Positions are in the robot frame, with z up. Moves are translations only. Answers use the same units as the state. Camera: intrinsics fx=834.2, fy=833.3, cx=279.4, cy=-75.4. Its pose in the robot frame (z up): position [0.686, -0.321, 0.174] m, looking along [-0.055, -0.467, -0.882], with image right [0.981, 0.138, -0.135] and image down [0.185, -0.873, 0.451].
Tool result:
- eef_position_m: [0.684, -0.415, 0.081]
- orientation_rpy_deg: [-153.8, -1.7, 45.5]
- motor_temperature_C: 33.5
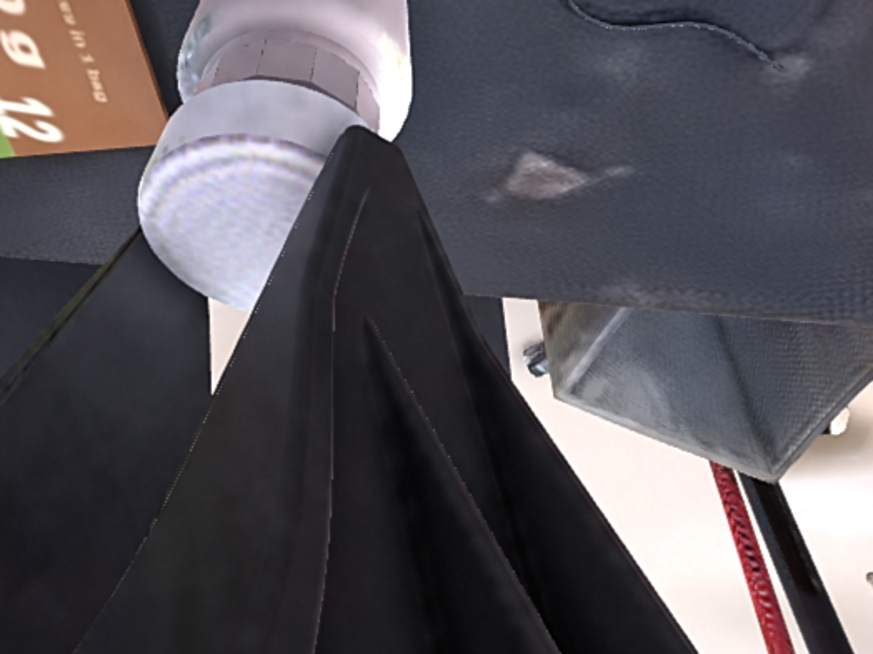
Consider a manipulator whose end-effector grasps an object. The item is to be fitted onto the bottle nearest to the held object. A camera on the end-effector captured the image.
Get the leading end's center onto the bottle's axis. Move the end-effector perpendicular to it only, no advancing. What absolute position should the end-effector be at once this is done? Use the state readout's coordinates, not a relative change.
[0.684, -0.415, 0.081]

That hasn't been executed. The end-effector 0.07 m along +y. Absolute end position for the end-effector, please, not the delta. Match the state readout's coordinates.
[0.684, -0.345, 0.081]
